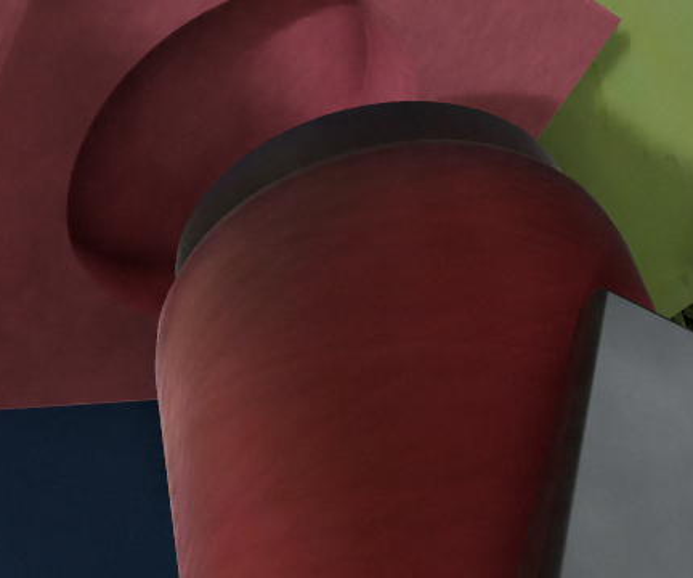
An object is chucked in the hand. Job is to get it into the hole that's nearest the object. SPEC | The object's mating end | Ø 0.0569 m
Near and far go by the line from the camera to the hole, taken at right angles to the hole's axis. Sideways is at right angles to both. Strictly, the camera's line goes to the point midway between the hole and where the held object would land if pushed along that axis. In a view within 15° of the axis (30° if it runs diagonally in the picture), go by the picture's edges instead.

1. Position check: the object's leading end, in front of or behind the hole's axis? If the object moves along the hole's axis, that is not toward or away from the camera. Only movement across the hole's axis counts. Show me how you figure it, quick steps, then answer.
Leading end at (378, 261), hole at (259, 168)
Gap along the axis ≈ 27.3 mm
Pushed straight in, it lands at (269, 142)
Its miss has a component of 12.8 px toward the viewer
Scale that way ≈ 4.64 px/mm
Offset = 12.8 / 4.64 = 2.8 mm
=> in front

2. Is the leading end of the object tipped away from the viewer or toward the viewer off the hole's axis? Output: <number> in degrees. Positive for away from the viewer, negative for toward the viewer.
13

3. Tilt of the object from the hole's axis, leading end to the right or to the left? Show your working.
Leading end at (378, 261)
30 mm back along its center line: (433, 462)
If it were straight, that would be at (532, 427)
The difference has a component of 95.1 px to the left
At about 9.05 px/mm, that's 95.1 / 9.05 = 10.5 mm
Its back end leans asin(10.5 / 30) = 20° that way, so its leading end points to the right
=> right

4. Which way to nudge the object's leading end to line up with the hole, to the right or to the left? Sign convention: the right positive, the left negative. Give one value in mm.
-3.7

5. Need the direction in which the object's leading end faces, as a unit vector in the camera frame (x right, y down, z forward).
[-0.21, -0.74, 0.63]

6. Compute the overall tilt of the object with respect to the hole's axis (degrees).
24°
